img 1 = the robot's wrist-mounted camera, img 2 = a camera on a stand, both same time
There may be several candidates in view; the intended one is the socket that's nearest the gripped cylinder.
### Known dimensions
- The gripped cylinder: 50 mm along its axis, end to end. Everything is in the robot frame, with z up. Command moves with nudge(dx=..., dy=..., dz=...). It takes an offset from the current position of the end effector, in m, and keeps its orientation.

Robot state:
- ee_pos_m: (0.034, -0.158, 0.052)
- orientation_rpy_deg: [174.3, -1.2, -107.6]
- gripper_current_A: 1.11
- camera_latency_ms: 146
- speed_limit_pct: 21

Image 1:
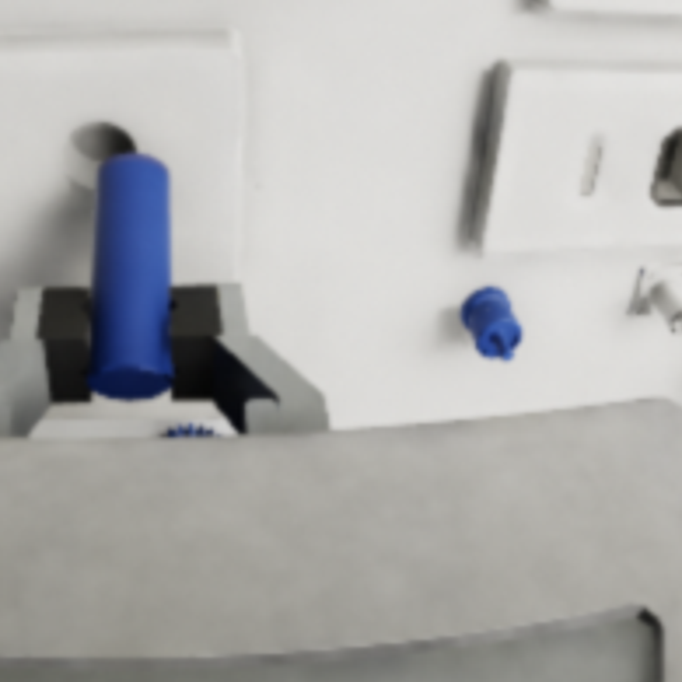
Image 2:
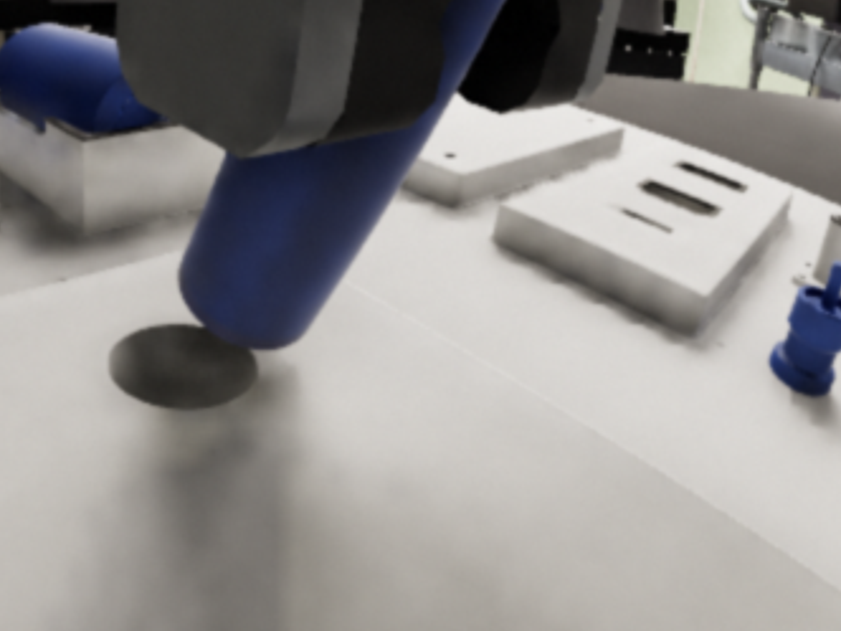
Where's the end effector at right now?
(0.034, -0.158, 0.052)

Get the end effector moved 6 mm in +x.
nudge(dx=0.006, dy=0.000, dz=0.000)

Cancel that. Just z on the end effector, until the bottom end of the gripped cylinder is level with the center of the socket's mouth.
nudge(dx=0.000, dy=0.000, dz=-0.007)
